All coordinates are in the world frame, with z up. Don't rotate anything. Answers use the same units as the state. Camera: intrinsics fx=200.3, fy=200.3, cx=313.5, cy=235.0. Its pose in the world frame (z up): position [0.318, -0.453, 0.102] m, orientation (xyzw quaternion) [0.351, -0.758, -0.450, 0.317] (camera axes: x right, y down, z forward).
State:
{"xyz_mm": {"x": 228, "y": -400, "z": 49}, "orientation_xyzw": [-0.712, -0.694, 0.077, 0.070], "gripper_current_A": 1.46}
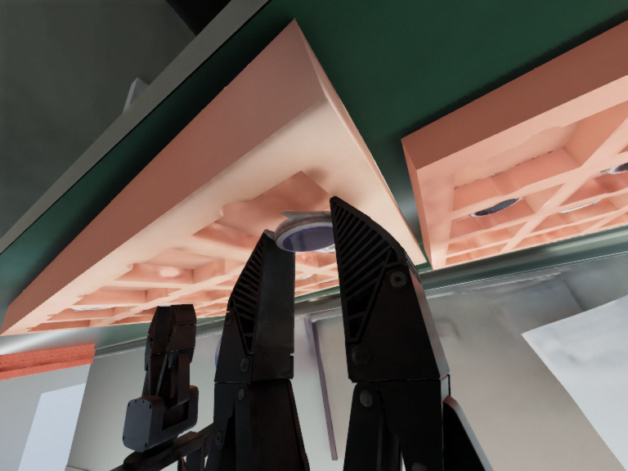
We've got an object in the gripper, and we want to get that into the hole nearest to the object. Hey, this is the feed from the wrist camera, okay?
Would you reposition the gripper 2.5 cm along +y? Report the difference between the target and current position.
{"x": 0, "y": 25, "z": 0}
